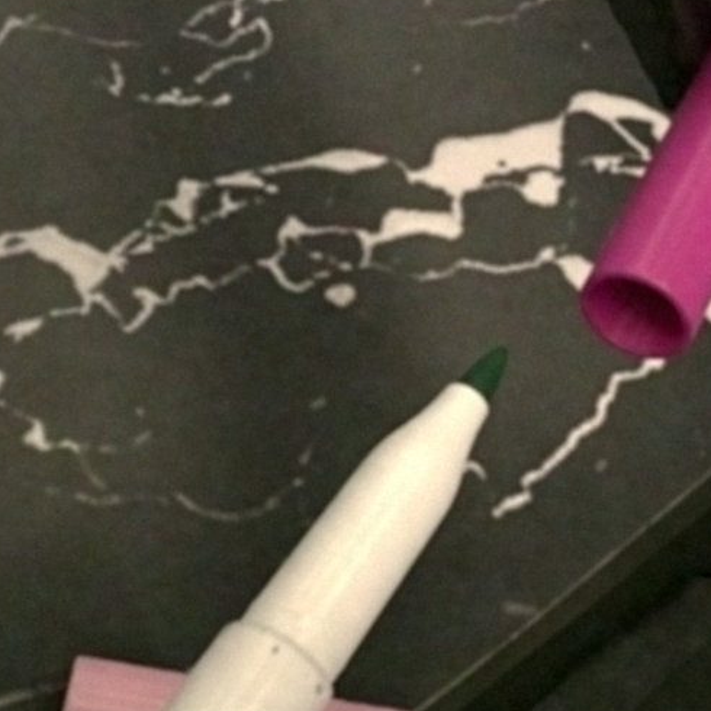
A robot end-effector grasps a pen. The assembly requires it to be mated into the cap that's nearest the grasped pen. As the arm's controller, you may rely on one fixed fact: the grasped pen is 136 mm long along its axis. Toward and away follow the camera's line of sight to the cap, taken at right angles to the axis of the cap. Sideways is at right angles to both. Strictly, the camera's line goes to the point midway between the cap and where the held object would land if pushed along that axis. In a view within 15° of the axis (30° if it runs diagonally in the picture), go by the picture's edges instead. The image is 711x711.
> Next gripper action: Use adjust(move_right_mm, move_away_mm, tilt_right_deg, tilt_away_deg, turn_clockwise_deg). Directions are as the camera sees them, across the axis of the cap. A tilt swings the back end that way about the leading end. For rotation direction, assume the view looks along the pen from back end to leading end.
adjust(8.7, -7.0, 5, -2, 0)
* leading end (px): [505, 347]
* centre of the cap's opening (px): [634, 317]
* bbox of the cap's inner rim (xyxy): [585, 278, 683, 354]
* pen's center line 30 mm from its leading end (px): [321, 602]
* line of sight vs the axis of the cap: 51°
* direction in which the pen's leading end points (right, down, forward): [0.43, -0.67, 0.60]
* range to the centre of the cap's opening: 16.0 cm
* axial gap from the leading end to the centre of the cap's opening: 4.6 mm
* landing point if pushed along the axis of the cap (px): [526, 311]
